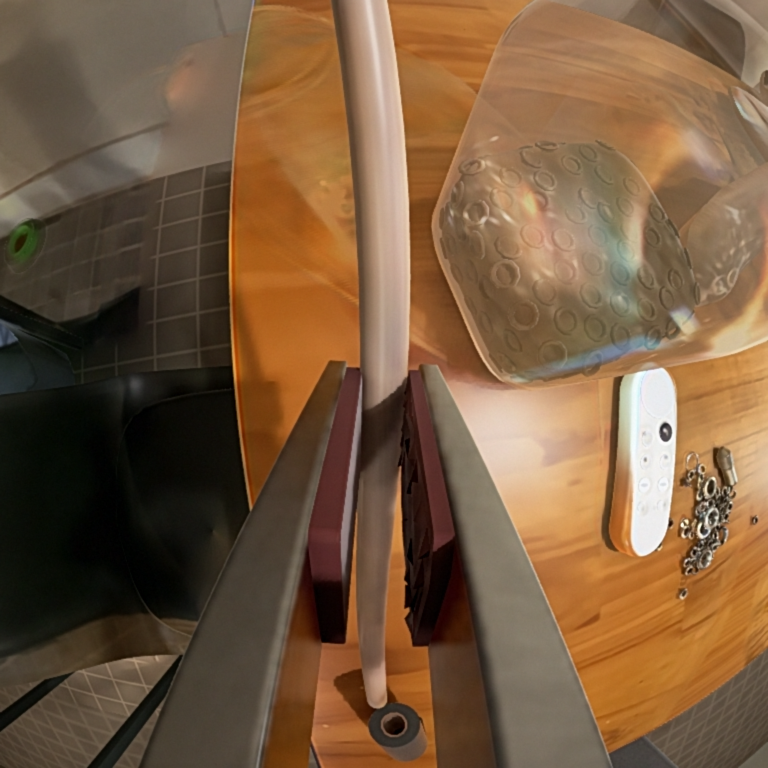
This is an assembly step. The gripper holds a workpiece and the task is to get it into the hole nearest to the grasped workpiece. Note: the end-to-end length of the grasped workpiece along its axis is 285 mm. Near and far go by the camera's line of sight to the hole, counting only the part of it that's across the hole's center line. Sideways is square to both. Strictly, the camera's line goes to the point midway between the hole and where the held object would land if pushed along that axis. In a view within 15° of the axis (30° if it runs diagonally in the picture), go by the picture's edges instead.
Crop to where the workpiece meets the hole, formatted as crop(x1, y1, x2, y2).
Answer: crop(350, 668, 450, 768)
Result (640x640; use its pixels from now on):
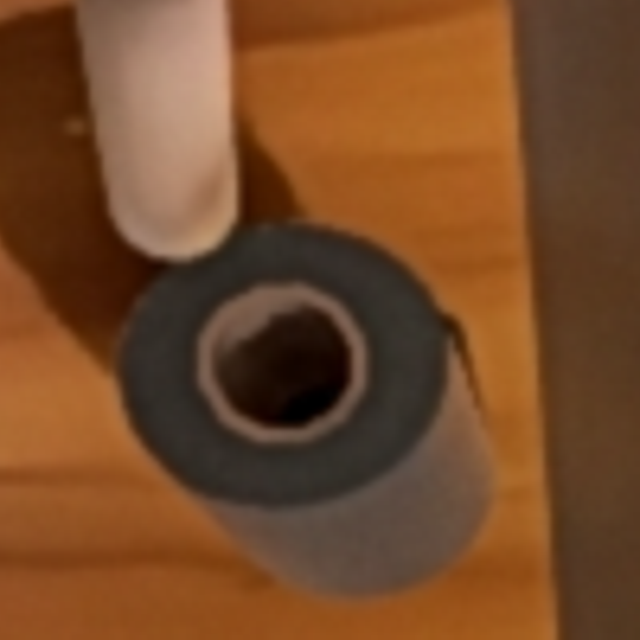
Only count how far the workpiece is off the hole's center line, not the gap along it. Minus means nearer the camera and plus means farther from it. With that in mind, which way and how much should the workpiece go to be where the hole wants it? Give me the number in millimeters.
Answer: -6.0 mm
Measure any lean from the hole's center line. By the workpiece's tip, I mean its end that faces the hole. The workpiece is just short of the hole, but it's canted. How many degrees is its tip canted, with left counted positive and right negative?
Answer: +7°
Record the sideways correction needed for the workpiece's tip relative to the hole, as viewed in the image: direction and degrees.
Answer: Right, 7°
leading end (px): [174, 203]
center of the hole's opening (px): [281, 362]
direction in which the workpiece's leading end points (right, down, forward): [0.01, 0.90, 0.43]
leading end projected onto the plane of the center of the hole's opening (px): [239, 309]
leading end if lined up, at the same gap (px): [221, 265]
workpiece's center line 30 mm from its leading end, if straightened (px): [90, 65]
